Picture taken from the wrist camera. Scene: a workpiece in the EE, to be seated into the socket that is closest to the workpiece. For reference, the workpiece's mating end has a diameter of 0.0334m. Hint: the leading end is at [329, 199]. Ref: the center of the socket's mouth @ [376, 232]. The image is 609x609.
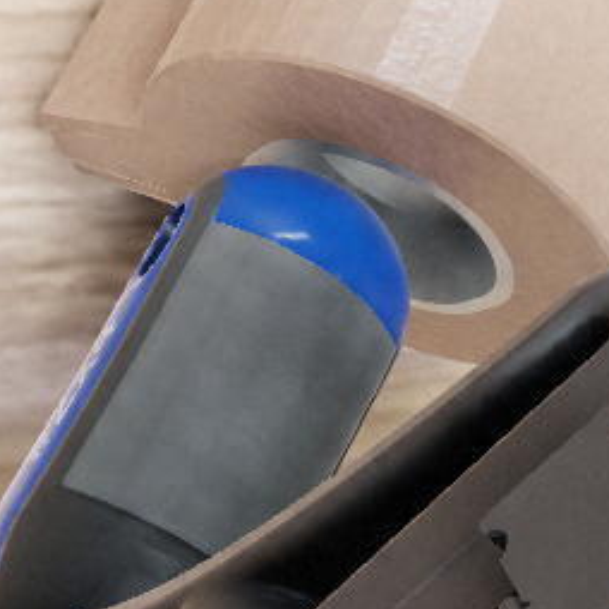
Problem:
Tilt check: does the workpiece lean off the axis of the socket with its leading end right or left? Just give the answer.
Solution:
right

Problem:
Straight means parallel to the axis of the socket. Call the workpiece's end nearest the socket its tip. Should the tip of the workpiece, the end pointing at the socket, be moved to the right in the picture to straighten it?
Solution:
No

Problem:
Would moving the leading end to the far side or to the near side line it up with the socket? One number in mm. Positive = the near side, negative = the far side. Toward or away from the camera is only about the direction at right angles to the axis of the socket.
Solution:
-5.8

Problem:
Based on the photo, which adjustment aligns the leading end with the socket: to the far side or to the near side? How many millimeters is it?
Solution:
5.8 mm to the far side

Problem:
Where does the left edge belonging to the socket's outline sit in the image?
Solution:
[259, 173]

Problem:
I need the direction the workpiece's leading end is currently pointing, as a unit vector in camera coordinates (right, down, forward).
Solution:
[0.42, -0.85, 0.31]

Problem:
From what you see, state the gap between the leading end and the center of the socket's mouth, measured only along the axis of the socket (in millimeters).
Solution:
1.6

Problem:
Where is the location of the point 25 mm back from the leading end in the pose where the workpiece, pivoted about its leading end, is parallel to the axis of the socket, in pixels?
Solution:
[248, 362]

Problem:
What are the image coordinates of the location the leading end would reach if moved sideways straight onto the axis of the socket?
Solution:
[371, 242]
